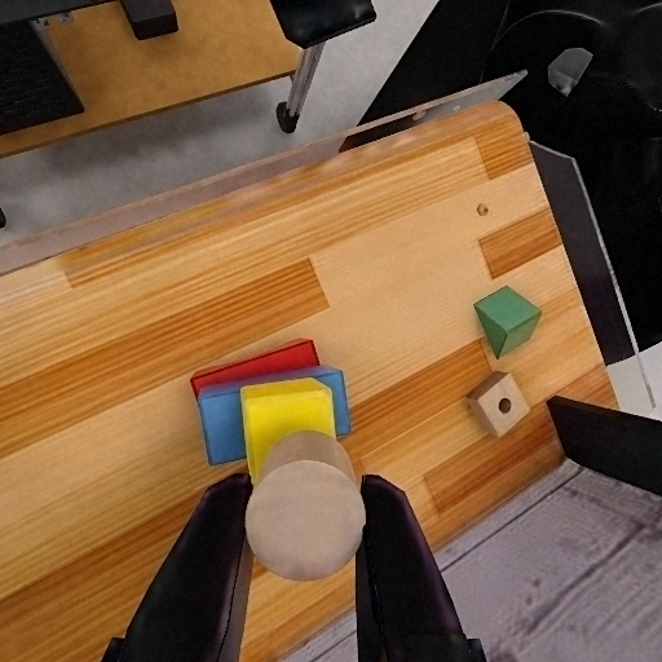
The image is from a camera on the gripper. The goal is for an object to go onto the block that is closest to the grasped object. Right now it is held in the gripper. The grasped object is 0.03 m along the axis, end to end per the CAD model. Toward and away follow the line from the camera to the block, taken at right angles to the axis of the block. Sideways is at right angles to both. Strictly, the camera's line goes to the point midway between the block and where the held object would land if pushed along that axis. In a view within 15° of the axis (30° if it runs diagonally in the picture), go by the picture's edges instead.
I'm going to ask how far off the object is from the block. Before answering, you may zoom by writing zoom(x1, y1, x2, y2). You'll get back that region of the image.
zoom(160, 330, 450, 620)
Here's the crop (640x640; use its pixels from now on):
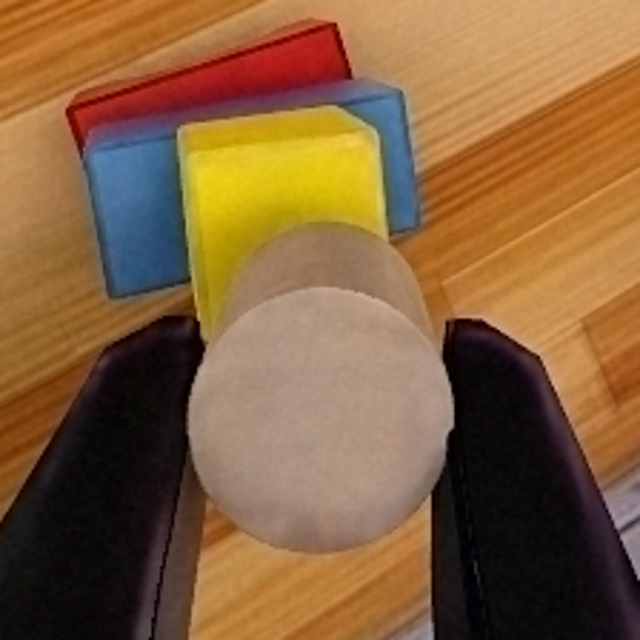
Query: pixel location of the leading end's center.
(324, 319)
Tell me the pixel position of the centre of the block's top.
(293, 234)
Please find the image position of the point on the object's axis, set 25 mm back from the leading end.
(322, 400)
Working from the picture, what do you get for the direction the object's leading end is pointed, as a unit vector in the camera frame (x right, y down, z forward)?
[-0.05, 0.02, 1.00]
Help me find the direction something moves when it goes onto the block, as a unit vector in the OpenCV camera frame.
[-0.27, -0.01, 0.96]
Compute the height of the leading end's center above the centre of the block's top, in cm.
1.06 cm
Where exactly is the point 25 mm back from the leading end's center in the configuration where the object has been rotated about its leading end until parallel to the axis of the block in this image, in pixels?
(370, 403)
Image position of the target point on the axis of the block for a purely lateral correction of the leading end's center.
(306, 255)
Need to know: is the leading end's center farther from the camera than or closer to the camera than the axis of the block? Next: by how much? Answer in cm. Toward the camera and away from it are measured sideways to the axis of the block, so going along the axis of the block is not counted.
farther, 0.93 cm
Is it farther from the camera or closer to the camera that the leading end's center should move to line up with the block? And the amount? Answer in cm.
closer, 0.93 cm
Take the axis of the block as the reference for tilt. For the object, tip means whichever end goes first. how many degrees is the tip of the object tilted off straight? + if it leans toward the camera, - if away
-8°
